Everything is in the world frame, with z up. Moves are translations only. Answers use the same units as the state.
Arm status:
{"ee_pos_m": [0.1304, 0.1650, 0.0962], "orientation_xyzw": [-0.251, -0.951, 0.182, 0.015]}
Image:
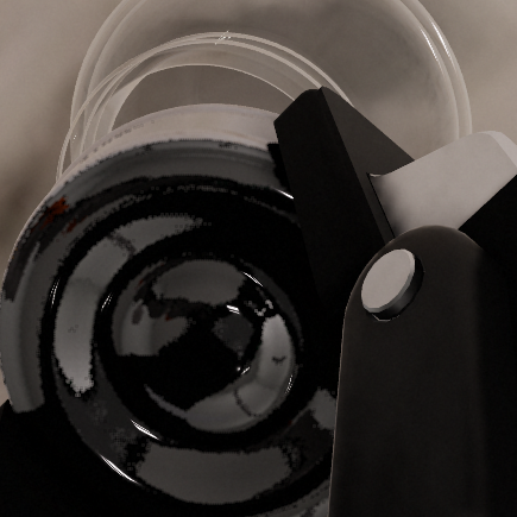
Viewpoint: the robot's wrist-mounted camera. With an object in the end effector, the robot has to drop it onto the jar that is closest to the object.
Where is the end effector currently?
[0.1304, 0.1650, 0.0962]
